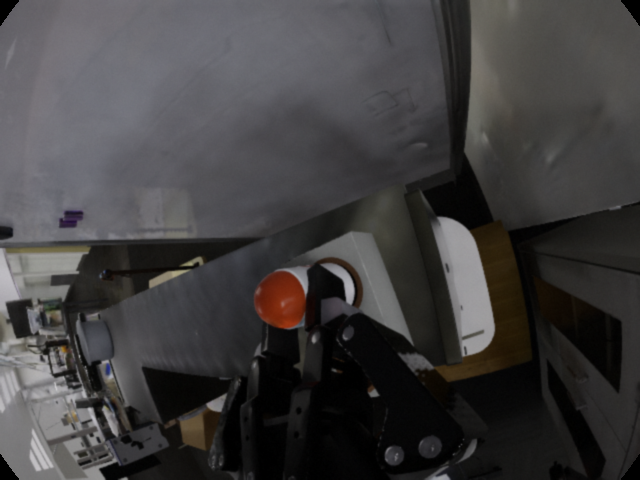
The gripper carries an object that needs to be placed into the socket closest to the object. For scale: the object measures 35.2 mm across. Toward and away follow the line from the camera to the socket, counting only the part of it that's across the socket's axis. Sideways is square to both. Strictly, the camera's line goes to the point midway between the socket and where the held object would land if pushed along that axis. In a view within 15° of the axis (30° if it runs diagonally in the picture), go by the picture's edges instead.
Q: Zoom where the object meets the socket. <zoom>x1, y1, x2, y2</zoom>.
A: <zoom>260, 200, 440, 380</zoom>
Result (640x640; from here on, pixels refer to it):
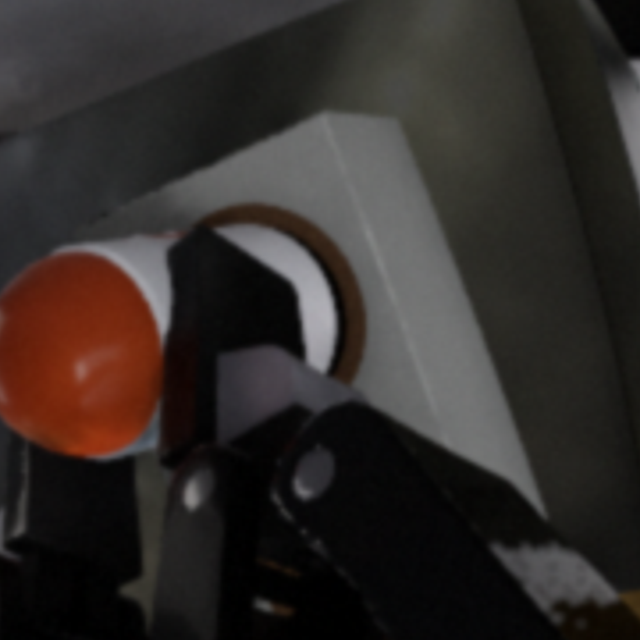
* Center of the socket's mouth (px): (254, 320)
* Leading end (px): (255, 320)
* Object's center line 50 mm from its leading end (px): (63, 357)
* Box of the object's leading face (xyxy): [179, 225, 340, 412]
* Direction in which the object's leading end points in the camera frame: [0.57, 0.05, 0.82]
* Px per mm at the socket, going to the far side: 4.8
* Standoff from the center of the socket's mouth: 3.0 mm
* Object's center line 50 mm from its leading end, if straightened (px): (96, 377)
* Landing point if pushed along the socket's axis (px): (262, 317)
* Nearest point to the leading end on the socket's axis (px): (247, 323)
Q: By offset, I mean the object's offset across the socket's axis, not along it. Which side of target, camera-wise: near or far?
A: Near.
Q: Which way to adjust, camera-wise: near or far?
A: Far.
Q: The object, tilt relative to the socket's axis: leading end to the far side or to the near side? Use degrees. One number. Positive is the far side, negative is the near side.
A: -5
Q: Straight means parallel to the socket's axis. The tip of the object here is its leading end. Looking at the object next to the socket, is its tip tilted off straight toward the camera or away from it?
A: Its tip is tilted off toward the camera.
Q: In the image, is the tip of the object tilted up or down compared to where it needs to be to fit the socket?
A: down
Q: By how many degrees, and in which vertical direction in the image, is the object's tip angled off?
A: 5° down
